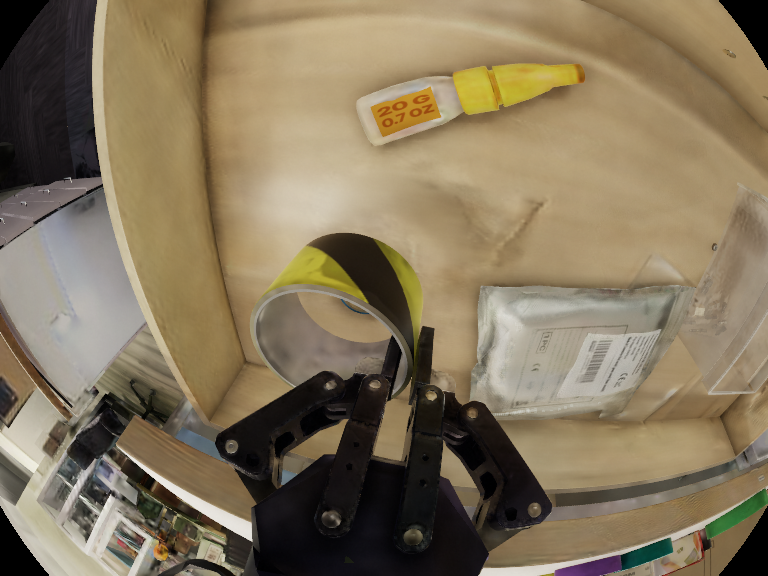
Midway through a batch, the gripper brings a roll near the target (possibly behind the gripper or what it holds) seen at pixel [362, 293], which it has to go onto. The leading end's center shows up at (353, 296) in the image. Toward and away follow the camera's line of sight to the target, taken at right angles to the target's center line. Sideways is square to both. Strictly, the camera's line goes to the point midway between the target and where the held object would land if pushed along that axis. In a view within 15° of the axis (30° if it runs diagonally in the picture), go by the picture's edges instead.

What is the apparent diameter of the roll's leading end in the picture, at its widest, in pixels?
138 px

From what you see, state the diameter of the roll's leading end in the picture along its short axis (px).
108 px

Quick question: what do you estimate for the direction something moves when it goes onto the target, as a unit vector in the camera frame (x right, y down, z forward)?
[0.18, -0.55, 0.82]

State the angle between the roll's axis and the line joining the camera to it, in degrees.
39 deg

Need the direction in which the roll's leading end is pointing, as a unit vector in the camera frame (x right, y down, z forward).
[0.18, -0.55, 0.81]

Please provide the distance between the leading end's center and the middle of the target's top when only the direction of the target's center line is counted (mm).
10.6 mm

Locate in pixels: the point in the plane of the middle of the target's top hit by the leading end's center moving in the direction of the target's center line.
(357, 287)

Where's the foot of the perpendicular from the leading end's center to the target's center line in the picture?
(358, 303)

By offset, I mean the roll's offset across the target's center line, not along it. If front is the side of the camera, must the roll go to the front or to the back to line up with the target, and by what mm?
To the back, 3.2 mm.

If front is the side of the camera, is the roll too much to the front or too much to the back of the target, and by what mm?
Too much to the front, 3.2 mm.

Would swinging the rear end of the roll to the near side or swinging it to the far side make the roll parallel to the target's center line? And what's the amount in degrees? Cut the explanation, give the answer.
0 deg

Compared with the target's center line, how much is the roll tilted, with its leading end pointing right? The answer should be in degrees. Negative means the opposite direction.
0
